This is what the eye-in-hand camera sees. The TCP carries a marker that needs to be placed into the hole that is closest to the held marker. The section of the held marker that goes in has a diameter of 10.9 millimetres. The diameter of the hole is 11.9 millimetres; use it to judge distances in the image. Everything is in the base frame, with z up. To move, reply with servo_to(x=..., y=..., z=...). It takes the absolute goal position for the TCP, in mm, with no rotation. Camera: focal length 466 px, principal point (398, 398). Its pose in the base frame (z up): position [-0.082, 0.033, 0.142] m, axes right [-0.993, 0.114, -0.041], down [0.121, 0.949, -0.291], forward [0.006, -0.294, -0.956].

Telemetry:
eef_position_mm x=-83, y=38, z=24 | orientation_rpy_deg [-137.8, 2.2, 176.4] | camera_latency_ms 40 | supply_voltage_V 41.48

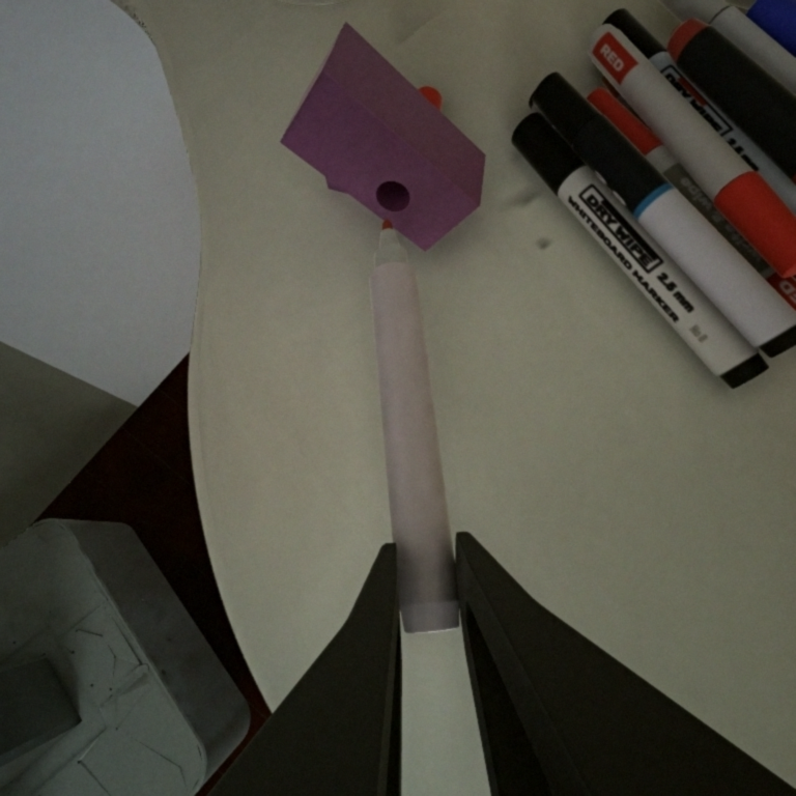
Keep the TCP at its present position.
servo_to(x=-83, y=38, z=24)
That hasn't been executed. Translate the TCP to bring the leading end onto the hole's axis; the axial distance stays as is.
servo_to(x=-83, y=38, z=23)
